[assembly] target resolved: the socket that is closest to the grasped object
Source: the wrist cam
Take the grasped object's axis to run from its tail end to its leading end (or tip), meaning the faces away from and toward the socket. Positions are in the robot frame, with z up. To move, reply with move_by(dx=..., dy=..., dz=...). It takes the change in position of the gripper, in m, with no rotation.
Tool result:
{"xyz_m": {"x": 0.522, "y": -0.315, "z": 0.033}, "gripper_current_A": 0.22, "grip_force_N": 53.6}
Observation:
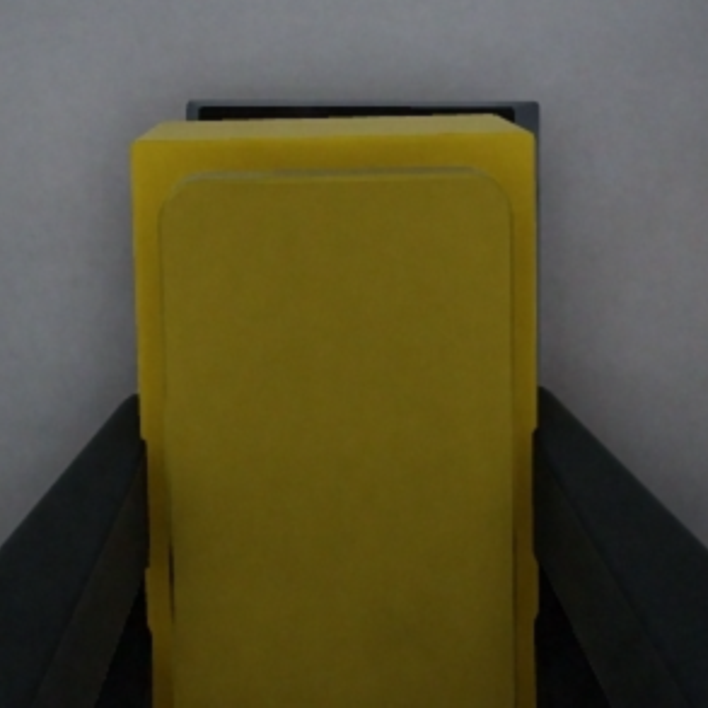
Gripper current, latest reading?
0.22 A
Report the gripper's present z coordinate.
0.033
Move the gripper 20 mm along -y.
move_by(dx=0.000, dy=-0.020, dz=0.000)
